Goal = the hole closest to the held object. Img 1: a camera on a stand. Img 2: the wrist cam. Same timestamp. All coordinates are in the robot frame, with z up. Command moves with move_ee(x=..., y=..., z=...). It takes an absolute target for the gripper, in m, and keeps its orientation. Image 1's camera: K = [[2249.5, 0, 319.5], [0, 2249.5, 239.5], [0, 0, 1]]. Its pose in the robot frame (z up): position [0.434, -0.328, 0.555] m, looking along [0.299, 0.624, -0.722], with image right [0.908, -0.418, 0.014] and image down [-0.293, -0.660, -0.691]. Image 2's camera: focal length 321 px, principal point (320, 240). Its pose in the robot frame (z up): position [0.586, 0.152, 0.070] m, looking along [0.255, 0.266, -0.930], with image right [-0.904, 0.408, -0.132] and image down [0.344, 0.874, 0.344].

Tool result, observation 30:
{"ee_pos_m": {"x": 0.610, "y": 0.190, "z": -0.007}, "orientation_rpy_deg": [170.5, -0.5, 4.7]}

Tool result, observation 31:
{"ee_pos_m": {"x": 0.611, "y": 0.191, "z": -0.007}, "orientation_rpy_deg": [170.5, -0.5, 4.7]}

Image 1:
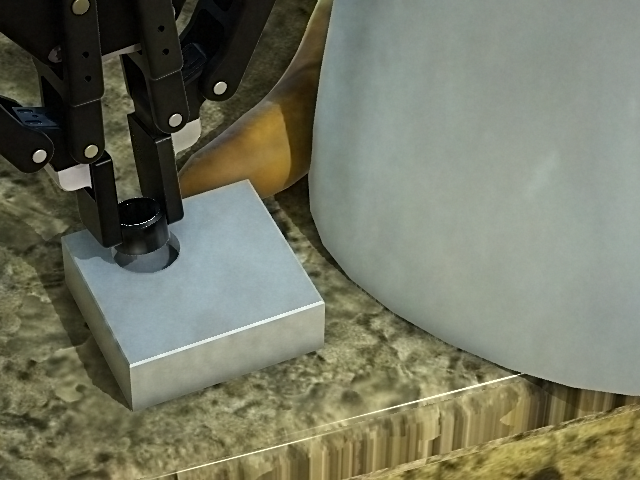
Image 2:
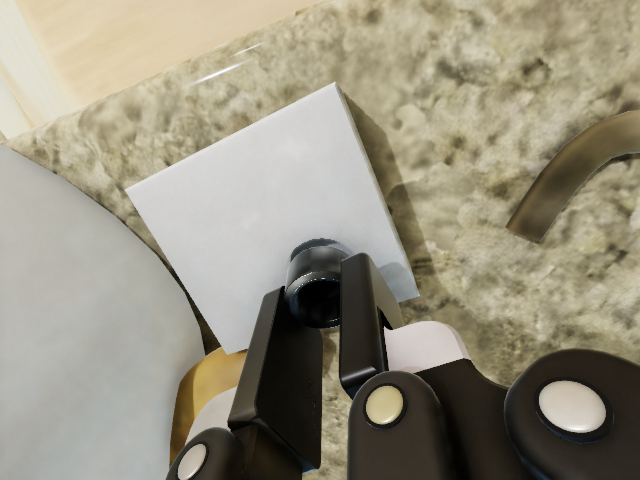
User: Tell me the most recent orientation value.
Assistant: [170.5, -0.5, 4.7]
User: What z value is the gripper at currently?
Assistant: -0.007 m
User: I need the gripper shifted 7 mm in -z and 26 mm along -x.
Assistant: move_ee(x=0.585, y=0.191, z=-0.014)
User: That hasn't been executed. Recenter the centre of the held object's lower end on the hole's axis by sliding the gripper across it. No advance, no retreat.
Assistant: move_ee(x=0.614, y=0.194, z=-0.007)
